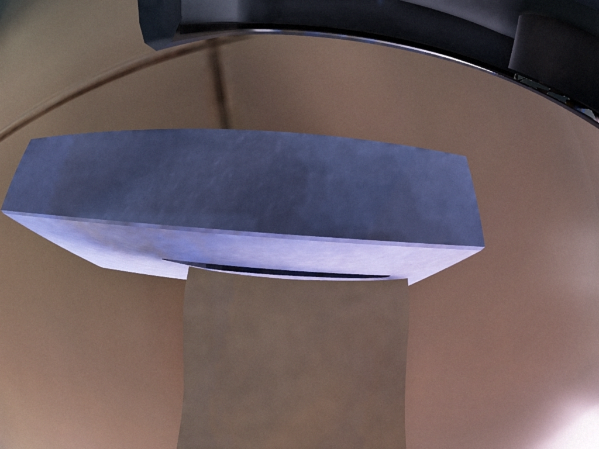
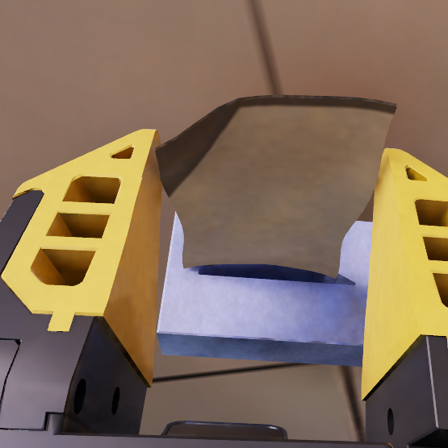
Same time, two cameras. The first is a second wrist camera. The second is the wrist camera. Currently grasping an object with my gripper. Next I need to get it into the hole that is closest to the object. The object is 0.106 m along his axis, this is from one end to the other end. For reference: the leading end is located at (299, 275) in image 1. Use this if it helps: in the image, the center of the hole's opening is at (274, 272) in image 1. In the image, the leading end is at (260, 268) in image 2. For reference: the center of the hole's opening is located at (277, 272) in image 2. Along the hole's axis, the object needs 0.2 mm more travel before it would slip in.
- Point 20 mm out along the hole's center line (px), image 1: (268, 352)
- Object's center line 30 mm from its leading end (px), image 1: (292, 396)
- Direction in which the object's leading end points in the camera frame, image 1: [0.05, -0.86, 0.50]
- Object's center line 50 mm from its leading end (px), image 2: (269, 210)
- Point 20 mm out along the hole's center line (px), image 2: (282, 244)
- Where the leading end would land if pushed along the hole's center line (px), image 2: (260, 268)
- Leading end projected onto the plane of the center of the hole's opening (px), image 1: (299, 274)
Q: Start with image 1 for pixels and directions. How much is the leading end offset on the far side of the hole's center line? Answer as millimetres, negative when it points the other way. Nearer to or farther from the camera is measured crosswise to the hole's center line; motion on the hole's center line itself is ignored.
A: 0.9
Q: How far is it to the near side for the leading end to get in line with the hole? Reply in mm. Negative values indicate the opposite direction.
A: 0.9
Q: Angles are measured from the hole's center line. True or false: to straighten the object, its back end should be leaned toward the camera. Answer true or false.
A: false
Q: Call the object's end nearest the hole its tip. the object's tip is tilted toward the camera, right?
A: no
